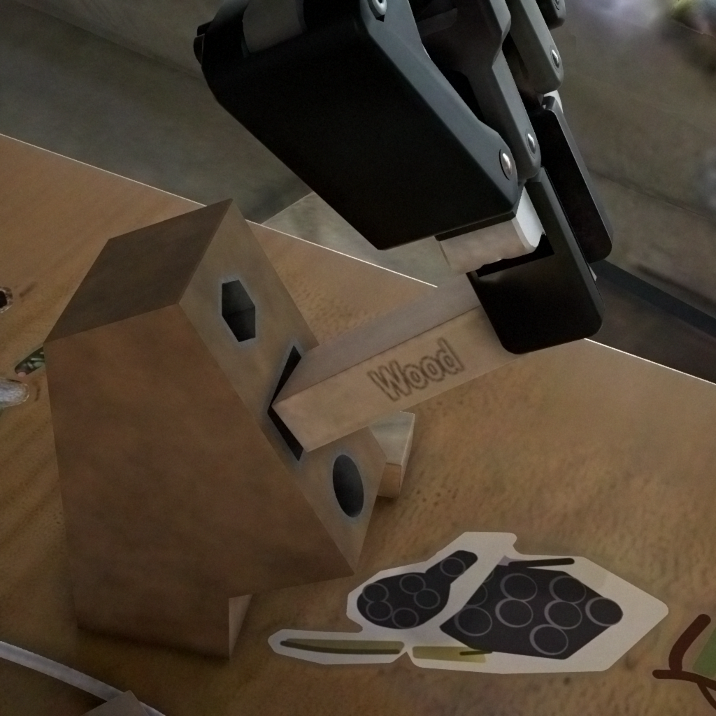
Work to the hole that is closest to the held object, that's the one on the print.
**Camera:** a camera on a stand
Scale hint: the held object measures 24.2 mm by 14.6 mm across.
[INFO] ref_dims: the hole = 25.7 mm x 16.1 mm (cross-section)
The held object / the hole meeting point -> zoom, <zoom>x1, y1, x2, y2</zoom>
<zoom>220, 200, 580, 560</zoom>
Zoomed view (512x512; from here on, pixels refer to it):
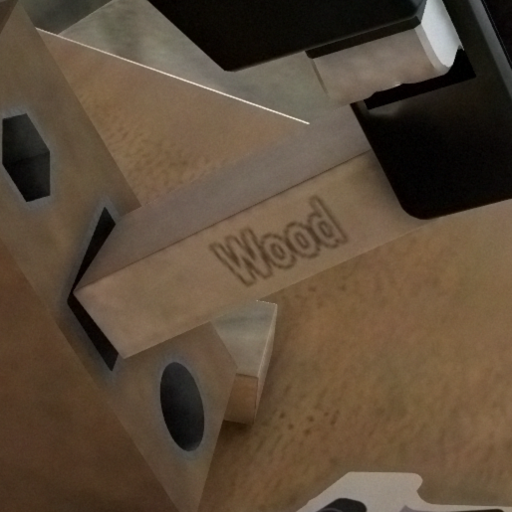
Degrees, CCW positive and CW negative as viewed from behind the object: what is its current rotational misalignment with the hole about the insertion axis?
-8°
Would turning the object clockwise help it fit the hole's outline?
No.
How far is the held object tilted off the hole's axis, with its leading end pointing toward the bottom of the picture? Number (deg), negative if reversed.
+9
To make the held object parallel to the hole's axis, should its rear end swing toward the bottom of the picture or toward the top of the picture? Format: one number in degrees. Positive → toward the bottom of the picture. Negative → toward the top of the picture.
+9
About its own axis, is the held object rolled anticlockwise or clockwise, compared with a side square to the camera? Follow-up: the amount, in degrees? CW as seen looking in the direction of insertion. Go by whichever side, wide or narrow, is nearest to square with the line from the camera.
anticlockwise, 21°
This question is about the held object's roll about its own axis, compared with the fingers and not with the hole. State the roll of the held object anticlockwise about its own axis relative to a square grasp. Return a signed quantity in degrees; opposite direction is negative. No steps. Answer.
-7
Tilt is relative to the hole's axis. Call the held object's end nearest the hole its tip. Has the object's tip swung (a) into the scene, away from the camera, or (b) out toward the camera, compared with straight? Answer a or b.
a
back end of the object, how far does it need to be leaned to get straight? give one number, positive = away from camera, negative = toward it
+7°
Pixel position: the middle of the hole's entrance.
[108, 287]
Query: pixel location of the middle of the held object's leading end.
[121, 286]
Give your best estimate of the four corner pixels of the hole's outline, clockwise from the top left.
[104, 205], [146, 274], [111, 372], [66, 302]
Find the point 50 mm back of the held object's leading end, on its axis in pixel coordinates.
[362, 173]
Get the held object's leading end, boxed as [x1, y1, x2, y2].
[70, 216, 168, 360]
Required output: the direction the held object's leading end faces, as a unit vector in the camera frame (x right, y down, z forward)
[-0.77, 0.37, 0.52]
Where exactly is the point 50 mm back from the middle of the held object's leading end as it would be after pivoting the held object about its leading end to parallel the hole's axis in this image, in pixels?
[393, 218]
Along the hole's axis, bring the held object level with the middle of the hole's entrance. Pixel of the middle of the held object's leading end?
[107, 290]
